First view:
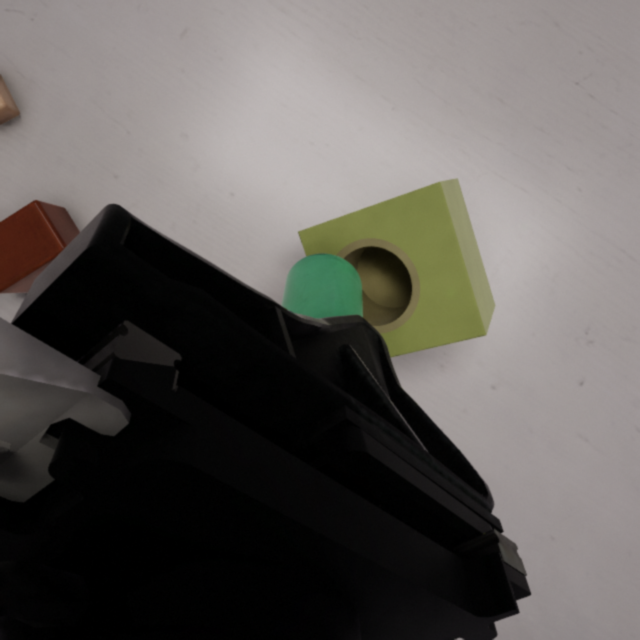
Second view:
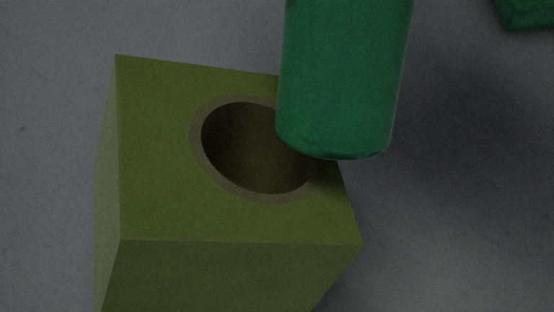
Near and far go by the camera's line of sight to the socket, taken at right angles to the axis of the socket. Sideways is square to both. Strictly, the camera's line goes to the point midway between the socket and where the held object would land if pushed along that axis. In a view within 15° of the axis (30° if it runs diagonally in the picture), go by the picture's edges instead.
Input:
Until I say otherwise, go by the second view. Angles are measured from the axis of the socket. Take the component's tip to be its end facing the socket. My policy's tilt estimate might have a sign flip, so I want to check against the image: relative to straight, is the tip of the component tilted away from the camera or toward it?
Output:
The tip is tilted toward the camera.
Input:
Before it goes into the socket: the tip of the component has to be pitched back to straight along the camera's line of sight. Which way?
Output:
Away from the lens
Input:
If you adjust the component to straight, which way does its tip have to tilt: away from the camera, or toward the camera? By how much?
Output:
Away from the camera, 16 degrees
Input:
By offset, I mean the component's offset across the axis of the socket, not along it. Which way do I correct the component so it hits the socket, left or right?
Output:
left
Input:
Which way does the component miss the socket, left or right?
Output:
right
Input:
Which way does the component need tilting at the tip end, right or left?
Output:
Left
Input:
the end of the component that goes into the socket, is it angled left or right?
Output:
right
